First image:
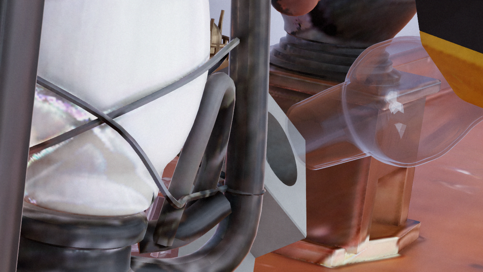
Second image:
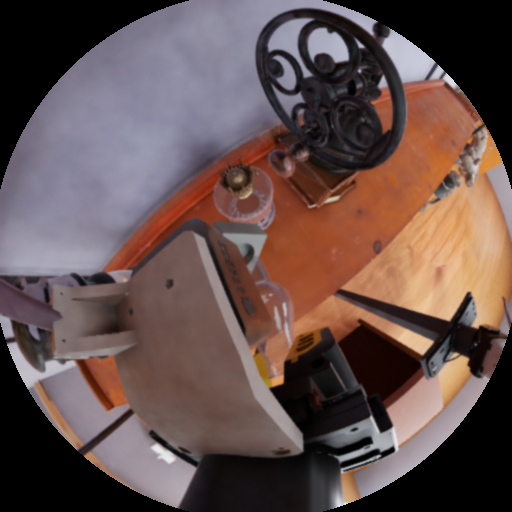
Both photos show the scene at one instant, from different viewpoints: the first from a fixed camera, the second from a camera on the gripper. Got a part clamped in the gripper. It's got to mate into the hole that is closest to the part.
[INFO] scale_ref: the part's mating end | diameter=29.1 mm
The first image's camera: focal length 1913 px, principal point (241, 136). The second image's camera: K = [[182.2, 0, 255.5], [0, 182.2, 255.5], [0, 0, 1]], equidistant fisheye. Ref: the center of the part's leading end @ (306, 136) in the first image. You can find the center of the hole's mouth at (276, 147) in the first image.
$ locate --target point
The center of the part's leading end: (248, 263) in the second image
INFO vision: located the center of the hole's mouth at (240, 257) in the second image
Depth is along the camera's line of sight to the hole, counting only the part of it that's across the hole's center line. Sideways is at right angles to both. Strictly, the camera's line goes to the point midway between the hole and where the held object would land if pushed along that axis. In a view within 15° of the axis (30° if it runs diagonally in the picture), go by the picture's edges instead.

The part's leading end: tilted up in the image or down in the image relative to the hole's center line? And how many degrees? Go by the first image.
Up, 3 degrees
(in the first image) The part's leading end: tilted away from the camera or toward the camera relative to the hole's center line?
Away
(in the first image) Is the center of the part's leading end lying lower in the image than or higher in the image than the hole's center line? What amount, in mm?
Lower, 0.6 mm
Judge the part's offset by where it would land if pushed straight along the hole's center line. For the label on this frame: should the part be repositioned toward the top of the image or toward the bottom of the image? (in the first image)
Top
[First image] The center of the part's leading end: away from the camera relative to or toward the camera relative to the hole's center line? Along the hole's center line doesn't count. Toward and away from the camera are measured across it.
Away
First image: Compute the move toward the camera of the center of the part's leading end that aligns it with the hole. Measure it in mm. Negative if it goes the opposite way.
2.1
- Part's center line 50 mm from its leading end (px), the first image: (408, 100)
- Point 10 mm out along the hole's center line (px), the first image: (298, 138)
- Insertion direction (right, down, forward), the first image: [-0.86, 0.37, 0.36]
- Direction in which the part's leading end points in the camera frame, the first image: [-0.76, 0.28, 0.59]
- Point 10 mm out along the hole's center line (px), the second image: (244, 263)
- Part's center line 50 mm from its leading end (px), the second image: (264, 309)
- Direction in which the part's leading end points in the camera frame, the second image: [-0.30, -0.76, 0.58]
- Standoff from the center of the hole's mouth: 12.8 mm
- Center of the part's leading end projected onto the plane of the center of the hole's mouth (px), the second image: (242, 256)
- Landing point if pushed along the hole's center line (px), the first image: (278, 148)
